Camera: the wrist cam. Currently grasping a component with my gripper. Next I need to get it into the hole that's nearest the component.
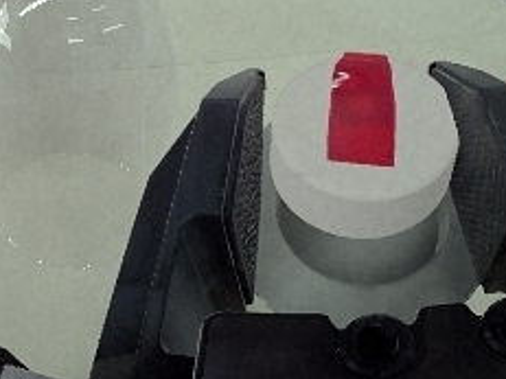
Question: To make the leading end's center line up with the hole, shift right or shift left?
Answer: Right
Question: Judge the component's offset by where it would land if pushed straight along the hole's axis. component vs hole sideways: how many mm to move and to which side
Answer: 3.3 mm, right
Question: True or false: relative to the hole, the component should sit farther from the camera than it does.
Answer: False
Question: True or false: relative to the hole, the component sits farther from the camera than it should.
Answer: True
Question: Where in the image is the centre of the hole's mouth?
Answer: x=364, y=203
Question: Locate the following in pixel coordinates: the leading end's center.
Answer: x=362, y=157
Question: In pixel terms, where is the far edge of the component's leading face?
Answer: x=379, y=93
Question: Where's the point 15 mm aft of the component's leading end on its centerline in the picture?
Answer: x=367, y=113
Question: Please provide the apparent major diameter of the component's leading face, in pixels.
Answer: 181 px
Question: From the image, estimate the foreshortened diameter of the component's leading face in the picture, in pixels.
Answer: 146 px
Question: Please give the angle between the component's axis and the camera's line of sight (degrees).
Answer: 35°
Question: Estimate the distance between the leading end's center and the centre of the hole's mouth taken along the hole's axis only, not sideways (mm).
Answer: 10.8 mm
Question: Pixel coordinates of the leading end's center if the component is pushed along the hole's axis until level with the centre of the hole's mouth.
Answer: x=356, y=181
